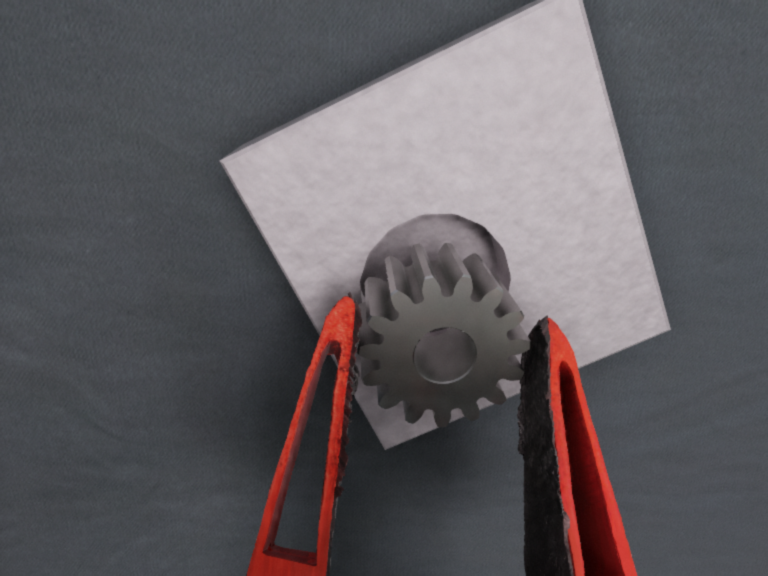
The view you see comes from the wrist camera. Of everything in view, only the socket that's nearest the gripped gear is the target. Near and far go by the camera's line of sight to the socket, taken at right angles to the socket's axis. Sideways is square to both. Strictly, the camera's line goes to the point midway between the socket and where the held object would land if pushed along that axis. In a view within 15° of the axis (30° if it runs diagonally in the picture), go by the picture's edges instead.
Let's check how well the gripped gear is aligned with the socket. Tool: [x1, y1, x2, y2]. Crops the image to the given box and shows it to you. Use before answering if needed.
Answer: [220, 120, 570, 470]
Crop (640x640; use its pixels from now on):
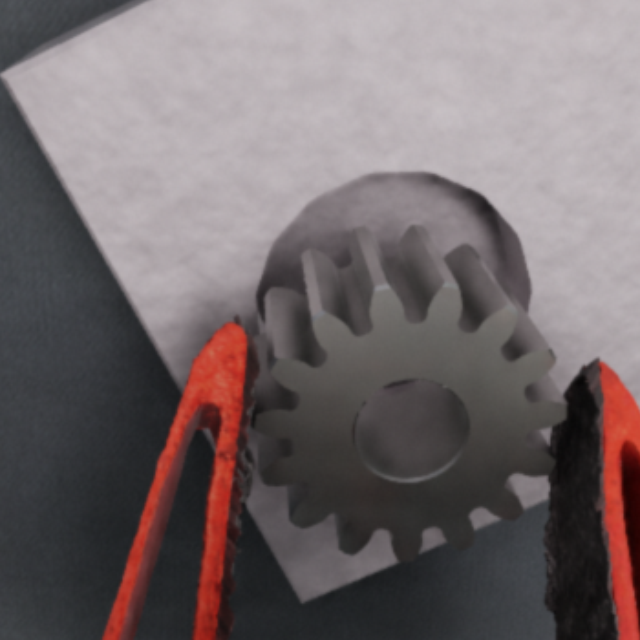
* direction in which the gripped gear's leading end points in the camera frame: [-0.05, -0.38, 0.92]
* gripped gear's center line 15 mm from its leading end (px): (399, 395)
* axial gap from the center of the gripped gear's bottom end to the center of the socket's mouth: 8.3 mm
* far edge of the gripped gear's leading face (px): (429, 458)
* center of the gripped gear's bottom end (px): (385, 351)
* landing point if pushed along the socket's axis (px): (377, 331)
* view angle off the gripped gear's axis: 26°
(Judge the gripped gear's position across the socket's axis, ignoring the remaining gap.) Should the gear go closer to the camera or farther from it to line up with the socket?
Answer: Closer
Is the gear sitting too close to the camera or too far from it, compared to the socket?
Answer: Too far
